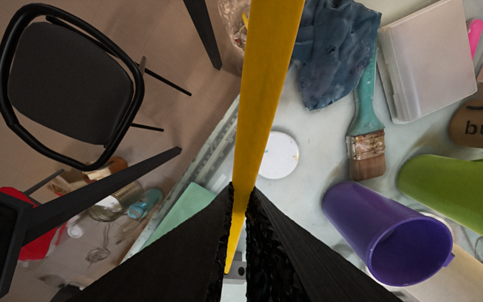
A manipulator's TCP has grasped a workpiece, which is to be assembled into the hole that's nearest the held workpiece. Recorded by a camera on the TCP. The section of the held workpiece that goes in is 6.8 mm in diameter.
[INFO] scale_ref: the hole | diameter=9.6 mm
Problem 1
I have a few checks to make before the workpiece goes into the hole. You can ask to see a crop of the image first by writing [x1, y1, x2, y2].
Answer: [190, 202, 290, 302]
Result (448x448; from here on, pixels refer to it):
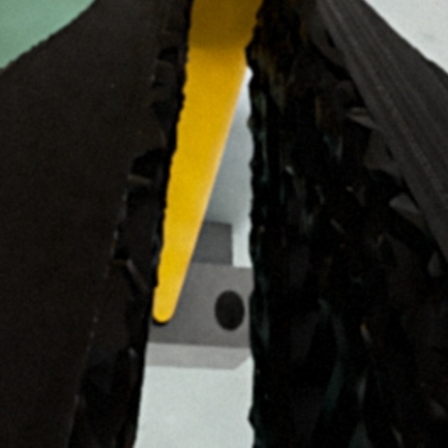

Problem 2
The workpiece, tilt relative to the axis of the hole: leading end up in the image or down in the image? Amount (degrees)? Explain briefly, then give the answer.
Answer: Leading end at (163, 307)
50 mm back along its center line: (174, 247)
If it were straight, that would be at (193, 257)
The difference has a component of 9.1 px up in the image
At about 5.18 px/mm, that's 9.1 / 5.18 = 1.8 mm
Its rear end leans asin(1.8 / 50) = 2° that way, so its leading end points down in the image
Answer: down, 2°

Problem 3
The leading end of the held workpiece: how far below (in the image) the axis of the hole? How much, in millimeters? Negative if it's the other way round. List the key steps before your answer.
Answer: Leading end at (163, 307), hole at (159, 305)
Gap along the axis ≈ 12.4 mm
Pushed straight in, it lands at (157, 316)
Its miss has a component of 11.1 px down in the image
Scale that way ≈ 4.35 px/mm
Offset = 11.1 / 4.35 = 2.6 mm
Answer: 2.6

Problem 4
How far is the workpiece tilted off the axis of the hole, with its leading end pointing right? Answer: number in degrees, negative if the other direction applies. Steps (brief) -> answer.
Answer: Leading end at (163, 307)
50 mm back along its center line: (174, 247)
If it were straight, that would be at (193, 257)
The difference has a component of 18.7 px left
At about 4.23 px/mm, that's 18.7 / 4.23 = 4.4 mm
Its rear end leans asin(4.4 / 50) = 5° that way, so its leading end points right
Answer: 5

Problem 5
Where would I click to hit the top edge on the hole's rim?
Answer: (160, 285)

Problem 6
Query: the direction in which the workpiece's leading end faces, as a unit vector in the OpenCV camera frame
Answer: [-0.12, 0.78, 0.61]

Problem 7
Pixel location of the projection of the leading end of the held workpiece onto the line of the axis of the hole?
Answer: (165, 295)
